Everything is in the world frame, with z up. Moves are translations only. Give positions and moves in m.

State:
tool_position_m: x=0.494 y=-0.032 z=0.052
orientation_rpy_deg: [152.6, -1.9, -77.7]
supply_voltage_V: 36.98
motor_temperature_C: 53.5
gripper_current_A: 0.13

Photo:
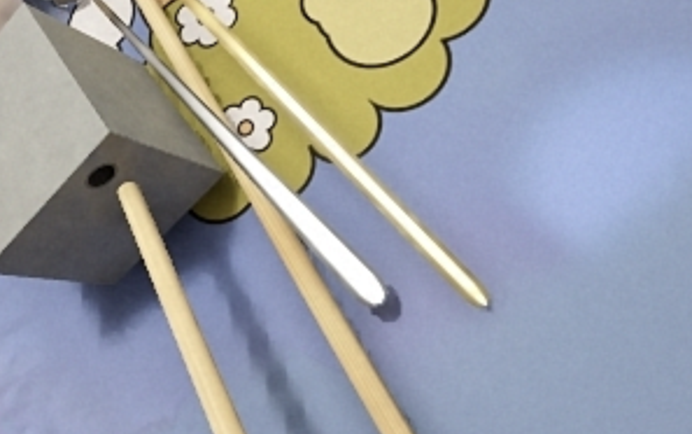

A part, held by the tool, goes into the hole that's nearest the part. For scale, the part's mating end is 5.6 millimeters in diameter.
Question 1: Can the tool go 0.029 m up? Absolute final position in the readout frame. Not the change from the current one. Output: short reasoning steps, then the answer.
Now at x=0.494 y=-0.032 z=0.052
Move by x=0.000 y=0.000 z=0.029
x: 0.494 + 0.000 = 0.494
y: -0.032 + 0.000 = -0.032
z: 0.052 + 0.029 = 0.081
=> x=0.494 y=-0.032 z=0.081
